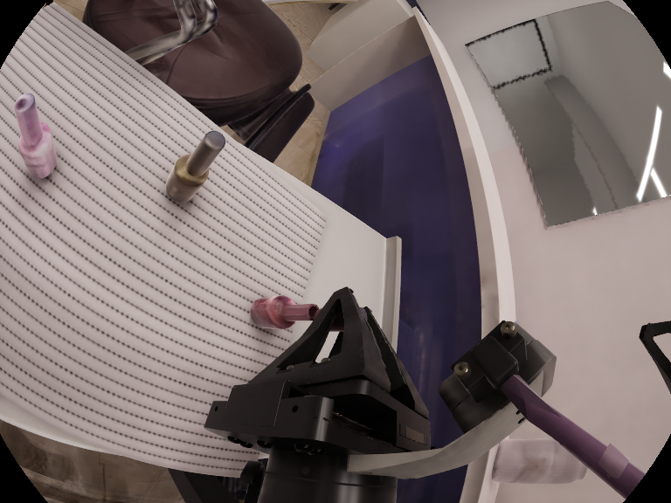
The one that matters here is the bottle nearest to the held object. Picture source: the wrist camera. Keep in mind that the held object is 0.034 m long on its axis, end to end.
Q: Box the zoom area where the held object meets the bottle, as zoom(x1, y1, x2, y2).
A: zoom(270, 260, 370, 360)
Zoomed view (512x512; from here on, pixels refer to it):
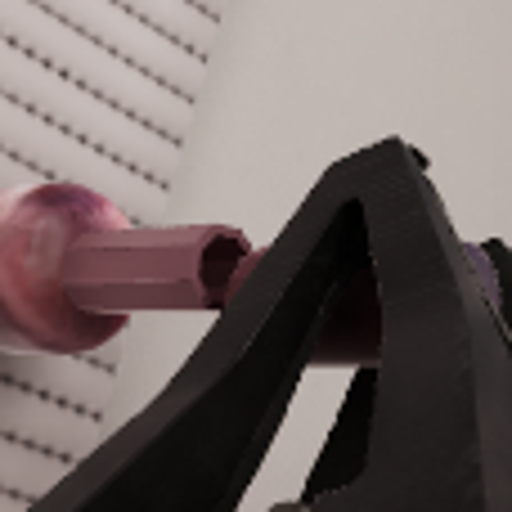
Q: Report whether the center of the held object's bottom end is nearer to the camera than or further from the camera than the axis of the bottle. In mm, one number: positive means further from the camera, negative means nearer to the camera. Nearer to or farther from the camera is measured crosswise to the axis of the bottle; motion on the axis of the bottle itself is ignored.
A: +3.3
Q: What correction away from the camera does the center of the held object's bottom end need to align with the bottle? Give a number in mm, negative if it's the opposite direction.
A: -3.3
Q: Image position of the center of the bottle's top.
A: [224, 268]
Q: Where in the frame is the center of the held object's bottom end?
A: [265, 306]
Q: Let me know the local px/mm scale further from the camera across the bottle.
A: 5.6
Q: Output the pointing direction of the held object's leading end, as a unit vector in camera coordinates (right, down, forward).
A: [-0.73, 0.19, 0.66]
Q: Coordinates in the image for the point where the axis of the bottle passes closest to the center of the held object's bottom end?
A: [246, 267]
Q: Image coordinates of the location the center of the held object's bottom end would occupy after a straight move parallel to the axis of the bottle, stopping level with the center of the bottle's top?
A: [243, 307]
